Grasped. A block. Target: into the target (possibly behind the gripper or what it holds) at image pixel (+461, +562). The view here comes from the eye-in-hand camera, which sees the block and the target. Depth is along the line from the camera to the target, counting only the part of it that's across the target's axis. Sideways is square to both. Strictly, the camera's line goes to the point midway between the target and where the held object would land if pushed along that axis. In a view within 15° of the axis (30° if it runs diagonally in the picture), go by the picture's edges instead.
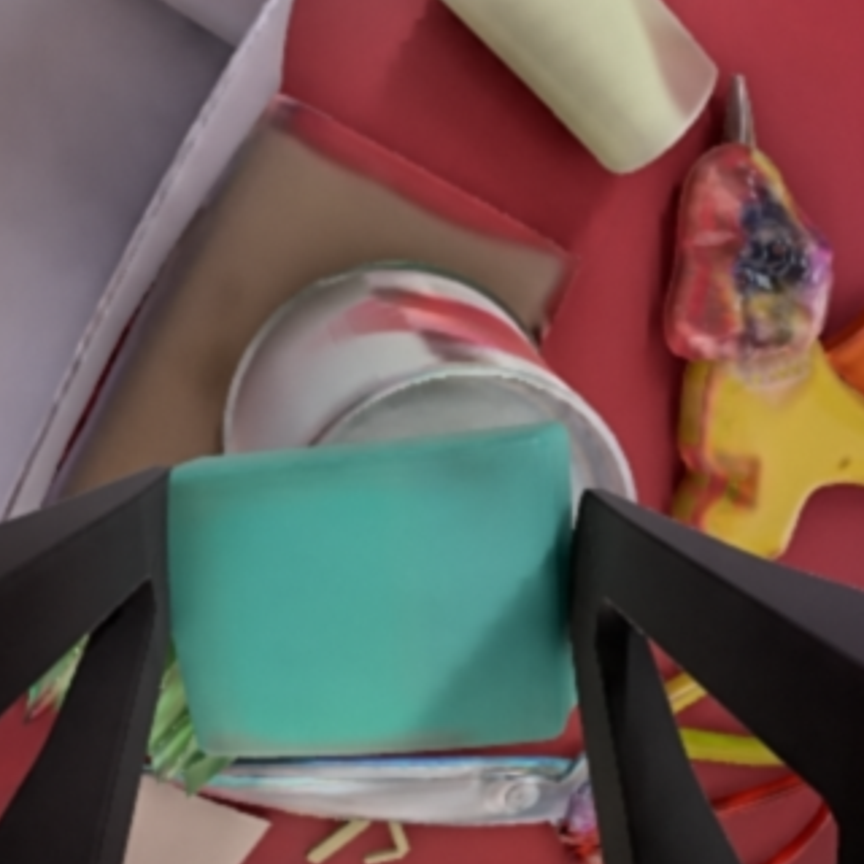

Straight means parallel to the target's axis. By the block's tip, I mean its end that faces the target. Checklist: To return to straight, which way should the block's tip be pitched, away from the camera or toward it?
The tip should be pitched 5° toward the camera.
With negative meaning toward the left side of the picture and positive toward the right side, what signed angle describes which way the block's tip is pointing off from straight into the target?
+8°
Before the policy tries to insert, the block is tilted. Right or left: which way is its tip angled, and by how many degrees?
Right, 8 degrees
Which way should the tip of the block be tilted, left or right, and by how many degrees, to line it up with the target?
Left, 8 degrees
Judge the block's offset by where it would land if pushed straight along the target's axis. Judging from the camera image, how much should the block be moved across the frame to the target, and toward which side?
10 mm toward the right
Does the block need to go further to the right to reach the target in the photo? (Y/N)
Y
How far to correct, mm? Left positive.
-10 mm
